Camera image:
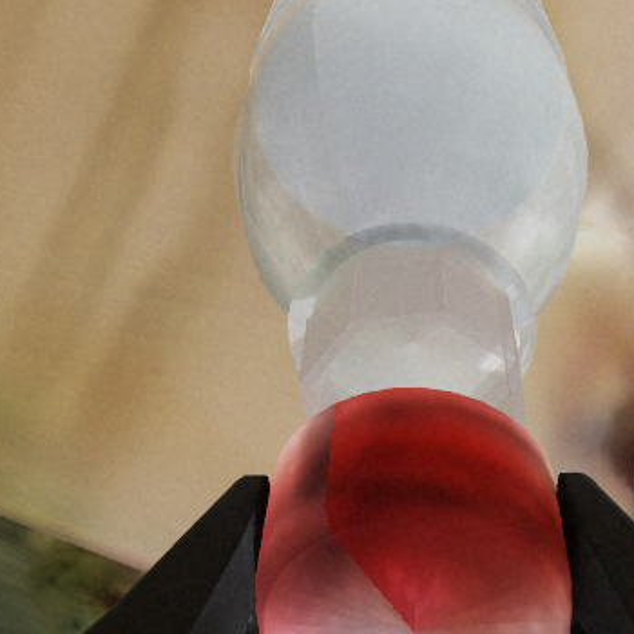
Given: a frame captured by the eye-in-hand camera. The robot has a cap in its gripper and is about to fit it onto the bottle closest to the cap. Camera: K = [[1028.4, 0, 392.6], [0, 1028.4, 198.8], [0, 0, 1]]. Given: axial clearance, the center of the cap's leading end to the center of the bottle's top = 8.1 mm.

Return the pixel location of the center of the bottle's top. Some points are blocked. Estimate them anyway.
(412,406)

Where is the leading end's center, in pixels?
(413,503)

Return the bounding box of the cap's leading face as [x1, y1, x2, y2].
[269, 387, 556, 605]

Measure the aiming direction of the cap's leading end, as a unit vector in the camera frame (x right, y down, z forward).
[0.01, -0.46, 0.89]

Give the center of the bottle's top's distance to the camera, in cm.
12.1 cm

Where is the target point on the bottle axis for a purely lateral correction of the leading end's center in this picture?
(413,454)

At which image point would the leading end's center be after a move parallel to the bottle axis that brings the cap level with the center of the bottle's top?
(412,454)

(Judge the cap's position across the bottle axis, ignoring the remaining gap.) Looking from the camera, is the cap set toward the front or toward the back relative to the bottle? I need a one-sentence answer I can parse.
It is set toward the back.

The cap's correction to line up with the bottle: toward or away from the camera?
Toward

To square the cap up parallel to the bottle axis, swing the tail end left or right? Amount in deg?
0°
